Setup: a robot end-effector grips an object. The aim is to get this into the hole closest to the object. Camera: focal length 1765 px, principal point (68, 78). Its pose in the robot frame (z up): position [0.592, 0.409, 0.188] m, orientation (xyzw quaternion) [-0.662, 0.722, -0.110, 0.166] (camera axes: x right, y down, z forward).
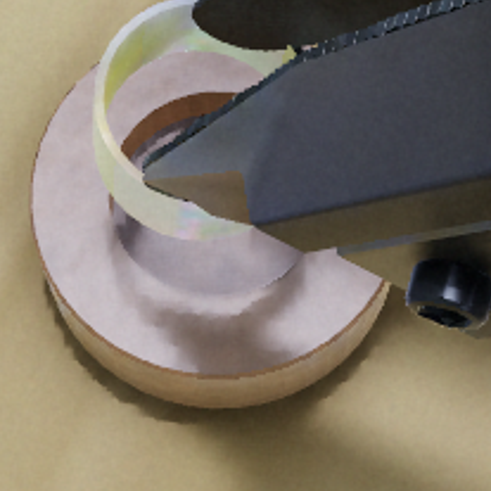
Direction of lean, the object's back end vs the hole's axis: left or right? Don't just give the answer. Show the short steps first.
Bottom at (198, 139)
10 mm back along its center line: (205, 100)
If it were straight, that would be at (195, 100)
The difference has a component of 9.5 px right
At about 11.43 px/mm, that's 9.5 / 11.43 = 0.8 mm
Its back end leans asin(0.8 / 10) = 5° that way, so its bottom points left
Answer: right
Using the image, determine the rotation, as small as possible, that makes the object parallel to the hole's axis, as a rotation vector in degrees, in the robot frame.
[-5, 1, 0]
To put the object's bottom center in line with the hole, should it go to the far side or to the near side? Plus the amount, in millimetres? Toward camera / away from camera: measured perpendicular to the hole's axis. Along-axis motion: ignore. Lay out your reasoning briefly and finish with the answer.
Bottom at (198, 139), hole at (215, 191)
Gap along the axis ≈ 18.8 mm
Pushed straight in, it lands at (203, 203)
Its miss has a component of 10.6 px to the near side
Scale that way ≈ 9.25 px/mm
Offset = 10.6 / 9.25 = 1.1 mm
Answer: far side, 1.1 mm
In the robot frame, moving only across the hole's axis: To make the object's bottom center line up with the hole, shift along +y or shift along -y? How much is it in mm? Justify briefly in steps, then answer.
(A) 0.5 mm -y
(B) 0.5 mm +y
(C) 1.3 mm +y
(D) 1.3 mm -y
Move right ≈ 1.3 mm, along [-0.03, -1.00, 0.00]
Move to the far side ≈ 1.2 mm, along [1.00, -0.03, 0.00]
y: 1.3 × -1.0 + 1.2 × -0.03 = -1.3 mm
Answer: D
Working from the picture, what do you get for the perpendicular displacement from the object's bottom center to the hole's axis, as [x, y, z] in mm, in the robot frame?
[1.1, -1.3, 0.0]
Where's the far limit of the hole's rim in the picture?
(208, 91)
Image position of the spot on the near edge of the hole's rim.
(223, 296)
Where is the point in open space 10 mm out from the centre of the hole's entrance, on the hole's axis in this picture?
(213, 158)
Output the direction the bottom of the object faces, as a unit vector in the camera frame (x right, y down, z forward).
[0.01, 0.38, 0.93]
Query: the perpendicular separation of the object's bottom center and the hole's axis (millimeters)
1.7 mm
